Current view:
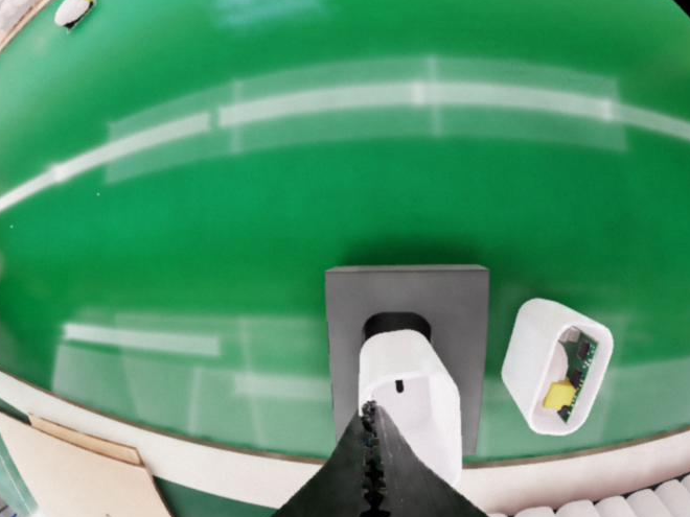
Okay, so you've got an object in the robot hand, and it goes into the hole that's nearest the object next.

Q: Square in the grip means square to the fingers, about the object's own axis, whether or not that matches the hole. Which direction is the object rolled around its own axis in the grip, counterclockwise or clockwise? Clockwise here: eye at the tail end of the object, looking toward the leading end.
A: counterclockwise
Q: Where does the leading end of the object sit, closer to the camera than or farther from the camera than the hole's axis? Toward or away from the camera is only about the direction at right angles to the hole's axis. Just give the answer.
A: farther
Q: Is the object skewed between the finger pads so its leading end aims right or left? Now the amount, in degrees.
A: 0 deg
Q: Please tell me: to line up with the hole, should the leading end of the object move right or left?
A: left
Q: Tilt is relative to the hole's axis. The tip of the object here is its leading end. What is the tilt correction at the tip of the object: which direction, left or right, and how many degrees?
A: Right, 8°
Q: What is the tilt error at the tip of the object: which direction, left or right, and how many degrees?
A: Left, 8°
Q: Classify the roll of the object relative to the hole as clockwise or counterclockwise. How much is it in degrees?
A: counterclockwise, 7 deg
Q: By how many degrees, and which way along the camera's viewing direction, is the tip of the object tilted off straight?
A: 2° away from the camera
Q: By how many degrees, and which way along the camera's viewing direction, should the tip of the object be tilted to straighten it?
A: 2° toward the camera
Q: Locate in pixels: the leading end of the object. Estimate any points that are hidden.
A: [399, 384]
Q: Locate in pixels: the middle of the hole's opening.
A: [396, 367]
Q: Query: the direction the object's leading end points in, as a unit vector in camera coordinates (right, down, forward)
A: [-0.01, -0.13, 0.99]
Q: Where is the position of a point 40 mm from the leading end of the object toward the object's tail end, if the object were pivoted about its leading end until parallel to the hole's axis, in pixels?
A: [394, 444]
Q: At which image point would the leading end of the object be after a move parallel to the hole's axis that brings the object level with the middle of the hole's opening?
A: [399, 381]
